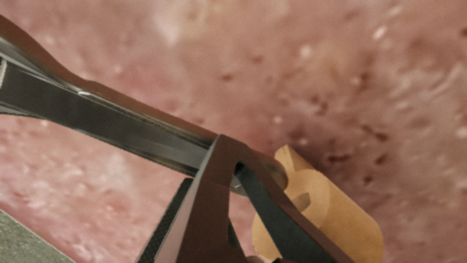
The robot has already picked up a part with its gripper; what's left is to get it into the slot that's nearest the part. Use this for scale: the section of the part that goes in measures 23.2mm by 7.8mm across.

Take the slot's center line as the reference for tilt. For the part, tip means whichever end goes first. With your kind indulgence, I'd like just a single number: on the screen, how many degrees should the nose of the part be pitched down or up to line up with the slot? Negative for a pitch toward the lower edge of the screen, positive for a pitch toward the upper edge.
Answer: -14°

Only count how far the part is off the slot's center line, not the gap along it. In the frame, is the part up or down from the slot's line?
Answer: It's up from the line in the frame.

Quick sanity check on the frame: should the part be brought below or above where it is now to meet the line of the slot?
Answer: Below
